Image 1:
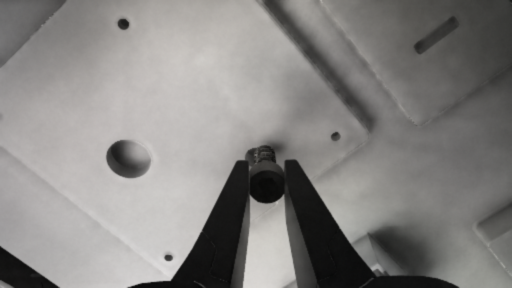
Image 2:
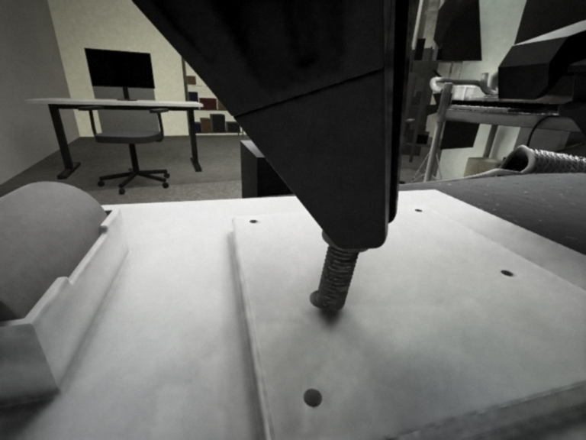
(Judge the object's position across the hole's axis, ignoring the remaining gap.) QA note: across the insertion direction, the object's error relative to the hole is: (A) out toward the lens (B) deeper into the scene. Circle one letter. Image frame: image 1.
A

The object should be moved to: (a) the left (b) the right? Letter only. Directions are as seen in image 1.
a

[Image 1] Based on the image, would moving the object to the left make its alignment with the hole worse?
No

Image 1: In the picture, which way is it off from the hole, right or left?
right

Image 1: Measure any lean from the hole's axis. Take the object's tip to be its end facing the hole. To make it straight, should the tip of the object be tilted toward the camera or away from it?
The tip should be tilted 6.6° toward the camera.

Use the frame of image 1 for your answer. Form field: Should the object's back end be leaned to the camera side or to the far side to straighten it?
The back end should be leaned 6.6° to the far side.

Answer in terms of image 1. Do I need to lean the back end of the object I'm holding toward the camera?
No.
